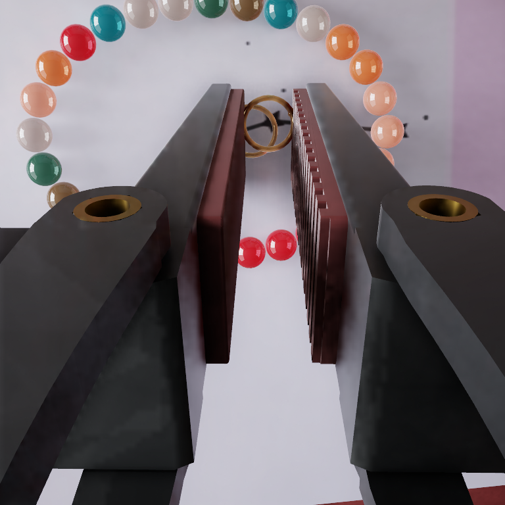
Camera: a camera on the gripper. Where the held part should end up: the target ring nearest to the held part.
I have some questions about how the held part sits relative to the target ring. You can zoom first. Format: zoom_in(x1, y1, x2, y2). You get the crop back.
zoom_in(210, 50, 350, 190)
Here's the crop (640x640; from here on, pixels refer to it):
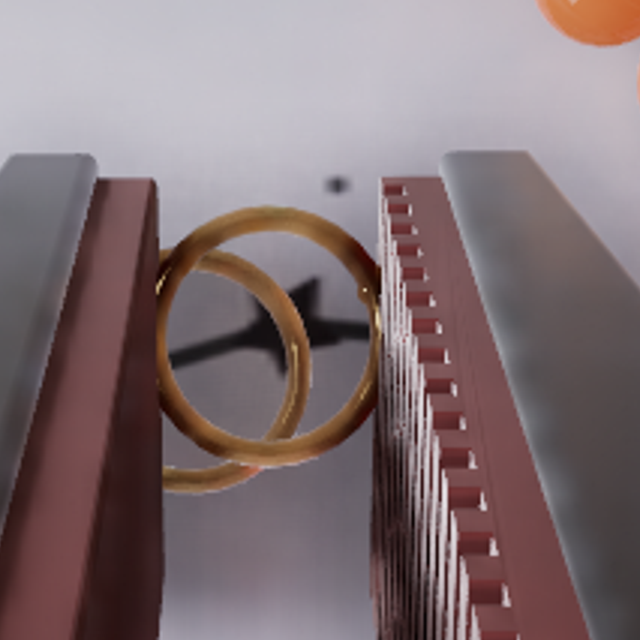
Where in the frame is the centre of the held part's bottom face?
(275, 334)
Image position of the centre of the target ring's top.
(187, 363)
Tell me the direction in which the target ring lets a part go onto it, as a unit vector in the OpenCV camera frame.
[-0.07, -0.19, 0.98]
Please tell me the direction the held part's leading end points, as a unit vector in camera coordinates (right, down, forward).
[0.02, -0.24, 0.97]
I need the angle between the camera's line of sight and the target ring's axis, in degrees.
4°
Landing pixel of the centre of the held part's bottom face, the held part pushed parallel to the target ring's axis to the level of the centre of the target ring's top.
(266, 338)
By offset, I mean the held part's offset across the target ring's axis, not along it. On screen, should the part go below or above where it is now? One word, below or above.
below
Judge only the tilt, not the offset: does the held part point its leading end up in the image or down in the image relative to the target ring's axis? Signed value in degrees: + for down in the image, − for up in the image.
-3
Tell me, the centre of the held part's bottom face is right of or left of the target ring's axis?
right
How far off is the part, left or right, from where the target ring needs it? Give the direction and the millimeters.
4 mm right
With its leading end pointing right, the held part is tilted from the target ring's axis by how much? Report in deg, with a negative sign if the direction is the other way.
5
